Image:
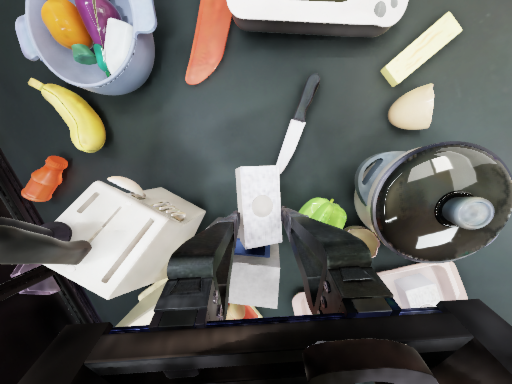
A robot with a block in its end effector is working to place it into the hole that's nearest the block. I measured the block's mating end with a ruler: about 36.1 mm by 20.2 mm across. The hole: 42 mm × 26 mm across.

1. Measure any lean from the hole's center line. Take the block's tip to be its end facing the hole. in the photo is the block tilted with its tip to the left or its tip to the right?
right
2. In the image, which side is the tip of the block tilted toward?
Right
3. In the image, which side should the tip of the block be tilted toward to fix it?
Left
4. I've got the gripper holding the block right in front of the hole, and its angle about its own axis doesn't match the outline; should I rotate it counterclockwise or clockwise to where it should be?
Rotate it 24° clockwise.
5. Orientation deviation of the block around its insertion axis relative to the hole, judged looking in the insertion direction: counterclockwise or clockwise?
counterclockwise
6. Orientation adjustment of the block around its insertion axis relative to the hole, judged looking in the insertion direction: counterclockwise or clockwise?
clockwise
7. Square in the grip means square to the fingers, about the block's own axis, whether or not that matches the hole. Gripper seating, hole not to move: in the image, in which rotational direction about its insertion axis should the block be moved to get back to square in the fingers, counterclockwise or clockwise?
Clockwise
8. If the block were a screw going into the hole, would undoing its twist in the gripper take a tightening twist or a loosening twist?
It would take a tightening twist of 17 degrees.
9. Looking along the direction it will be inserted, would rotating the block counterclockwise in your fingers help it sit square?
No
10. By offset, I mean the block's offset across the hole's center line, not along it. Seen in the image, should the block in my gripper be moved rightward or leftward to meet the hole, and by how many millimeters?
Leftward, 16 mm
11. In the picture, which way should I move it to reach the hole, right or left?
left
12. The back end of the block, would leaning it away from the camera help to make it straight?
No
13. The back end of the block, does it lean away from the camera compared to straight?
Yes
